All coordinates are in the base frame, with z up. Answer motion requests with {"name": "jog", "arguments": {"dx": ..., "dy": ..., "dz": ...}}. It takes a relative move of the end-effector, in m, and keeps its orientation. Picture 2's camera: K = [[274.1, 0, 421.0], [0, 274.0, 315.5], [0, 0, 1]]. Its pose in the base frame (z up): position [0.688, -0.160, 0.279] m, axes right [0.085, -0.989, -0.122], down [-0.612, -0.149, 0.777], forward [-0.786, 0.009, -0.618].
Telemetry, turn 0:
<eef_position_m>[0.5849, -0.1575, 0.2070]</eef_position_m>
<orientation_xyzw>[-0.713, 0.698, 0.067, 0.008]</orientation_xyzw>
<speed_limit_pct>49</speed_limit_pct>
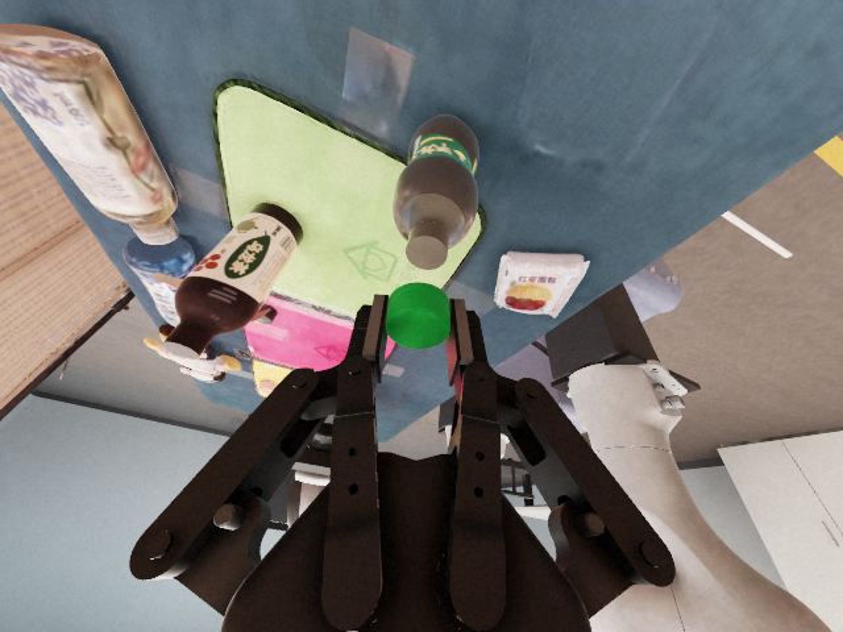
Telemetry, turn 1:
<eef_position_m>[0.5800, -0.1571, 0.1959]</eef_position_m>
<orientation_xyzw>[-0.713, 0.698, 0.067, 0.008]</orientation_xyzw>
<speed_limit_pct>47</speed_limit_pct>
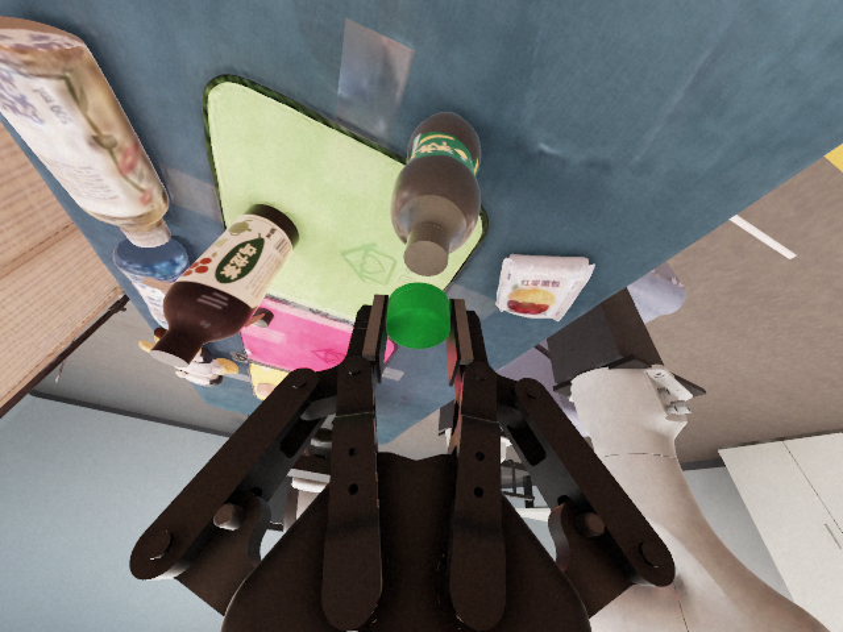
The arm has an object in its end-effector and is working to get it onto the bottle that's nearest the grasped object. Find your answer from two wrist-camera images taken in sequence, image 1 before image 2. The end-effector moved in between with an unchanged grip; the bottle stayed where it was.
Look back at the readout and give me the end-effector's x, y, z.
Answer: [0.5800, -0.1571, 0.1959]
